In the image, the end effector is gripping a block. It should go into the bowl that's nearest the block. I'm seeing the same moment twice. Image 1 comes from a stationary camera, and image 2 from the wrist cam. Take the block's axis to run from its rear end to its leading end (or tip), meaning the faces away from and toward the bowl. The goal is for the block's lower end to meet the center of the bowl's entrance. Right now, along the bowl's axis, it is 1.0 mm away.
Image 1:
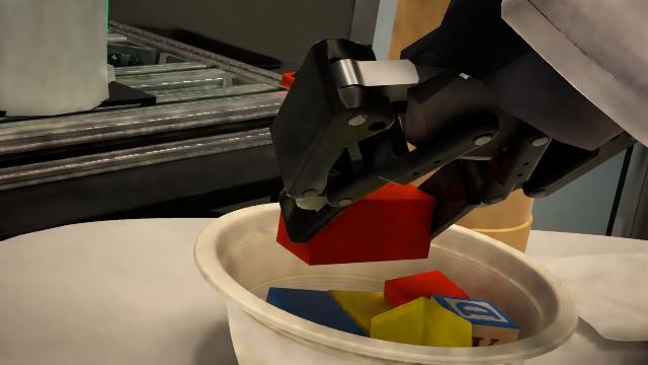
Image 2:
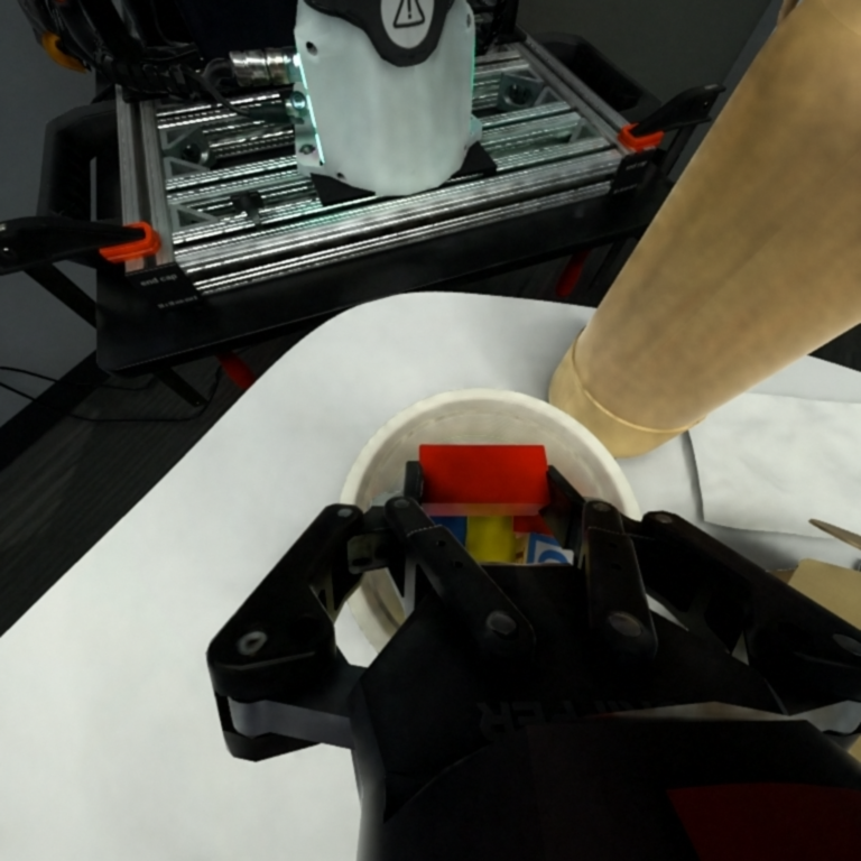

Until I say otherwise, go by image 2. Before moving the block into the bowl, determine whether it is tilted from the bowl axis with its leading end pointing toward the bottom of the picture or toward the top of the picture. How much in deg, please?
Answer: Down, 2 degrees
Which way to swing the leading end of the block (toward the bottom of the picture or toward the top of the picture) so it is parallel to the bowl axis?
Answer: Up
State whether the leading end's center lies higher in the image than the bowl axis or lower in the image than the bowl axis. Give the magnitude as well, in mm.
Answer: Higher, 15 mm
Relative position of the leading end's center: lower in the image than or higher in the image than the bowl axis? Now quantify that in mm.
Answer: Higher, 15 mm
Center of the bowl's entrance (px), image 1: (386, 266)
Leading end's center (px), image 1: (352, 250)
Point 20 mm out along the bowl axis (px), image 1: (395, 220)
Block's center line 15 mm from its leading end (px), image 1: (358, 216)
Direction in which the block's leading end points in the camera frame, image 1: [-0.15, 0.95, 0.25]
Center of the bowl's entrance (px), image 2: (491, 520)
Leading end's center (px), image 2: (475, 489)
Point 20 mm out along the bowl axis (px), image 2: (499, 512)
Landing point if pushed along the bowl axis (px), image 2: (475, 489)
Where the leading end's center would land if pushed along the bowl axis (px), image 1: (352, 252)
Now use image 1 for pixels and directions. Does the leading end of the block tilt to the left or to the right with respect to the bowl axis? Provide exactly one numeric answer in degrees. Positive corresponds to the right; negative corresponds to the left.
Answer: 0
